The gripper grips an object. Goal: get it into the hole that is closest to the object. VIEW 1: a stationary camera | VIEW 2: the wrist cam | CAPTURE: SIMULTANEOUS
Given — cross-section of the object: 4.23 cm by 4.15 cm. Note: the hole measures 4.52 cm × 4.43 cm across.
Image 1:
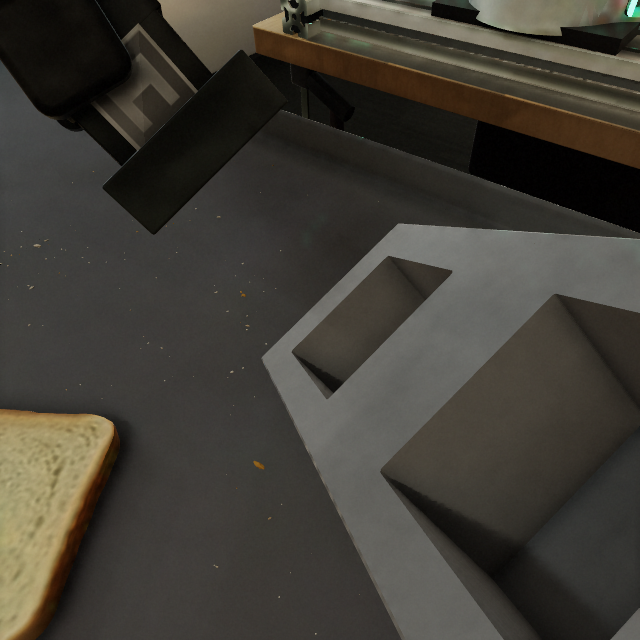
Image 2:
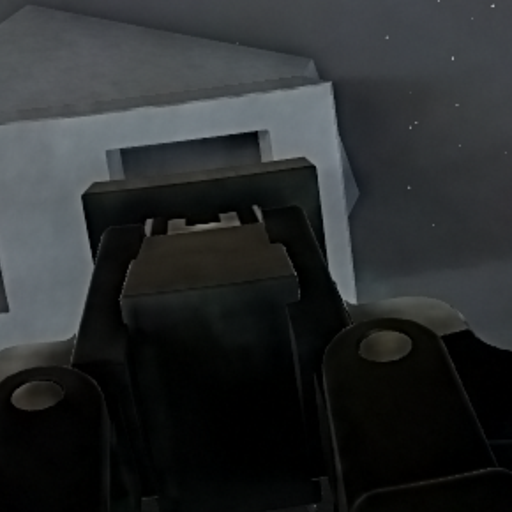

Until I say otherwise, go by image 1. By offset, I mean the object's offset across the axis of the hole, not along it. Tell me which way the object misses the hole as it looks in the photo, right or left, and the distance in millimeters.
Left, 2.5 millimeters
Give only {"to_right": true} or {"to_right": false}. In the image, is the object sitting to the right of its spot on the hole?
{"to_right": false}
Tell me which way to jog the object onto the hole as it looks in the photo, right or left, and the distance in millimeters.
Right, 2.5 millimeters
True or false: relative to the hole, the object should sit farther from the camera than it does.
False
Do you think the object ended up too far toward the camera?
No
